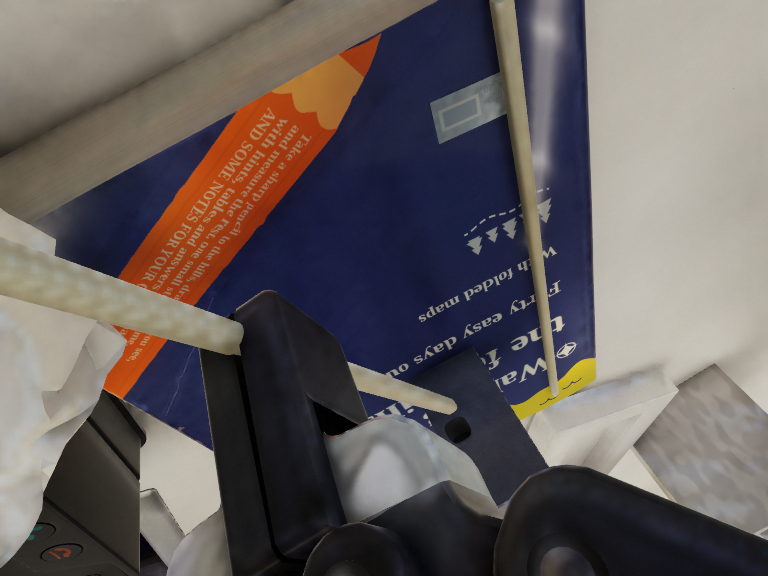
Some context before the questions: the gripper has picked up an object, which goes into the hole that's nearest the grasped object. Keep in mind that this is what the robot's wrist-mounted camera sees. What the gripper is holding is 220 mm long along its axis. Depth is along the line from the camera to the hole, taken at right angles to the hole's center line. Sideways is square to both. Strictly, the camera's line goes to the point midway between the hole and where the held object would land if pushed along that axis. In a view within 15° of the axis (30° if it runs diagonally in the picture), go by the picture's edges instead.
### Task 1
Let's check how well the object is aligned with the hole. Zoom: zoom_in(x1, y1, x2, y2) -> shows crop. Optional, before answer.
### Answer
zoom_in(400, 350, 530, 480)
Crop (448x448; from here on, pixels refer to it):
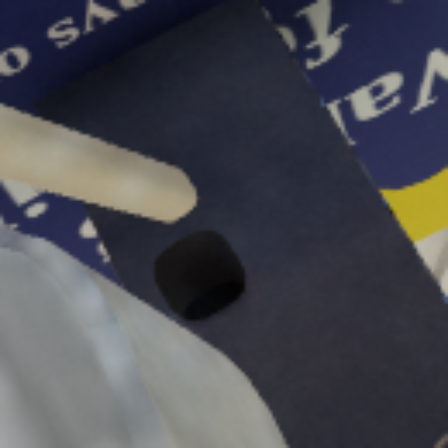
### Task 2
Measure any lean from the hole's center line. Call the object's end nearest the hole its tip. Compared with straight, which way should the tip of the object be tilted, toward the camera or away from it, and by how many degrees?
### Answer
Toward the camera, 16°
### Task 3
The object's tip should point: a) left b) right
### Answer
a
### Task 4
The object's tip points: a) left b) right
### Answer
b
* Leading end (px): x=171, y=194
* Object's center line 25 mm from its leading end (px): x=109, y=175
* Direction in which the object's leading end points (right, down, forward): [0.36, 0.29, 0.89]
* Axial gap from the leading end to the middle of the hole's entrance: 20.2 mm
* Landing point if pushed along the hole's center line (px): x=208, y=264
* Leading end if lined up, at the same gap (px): x=161, y=206
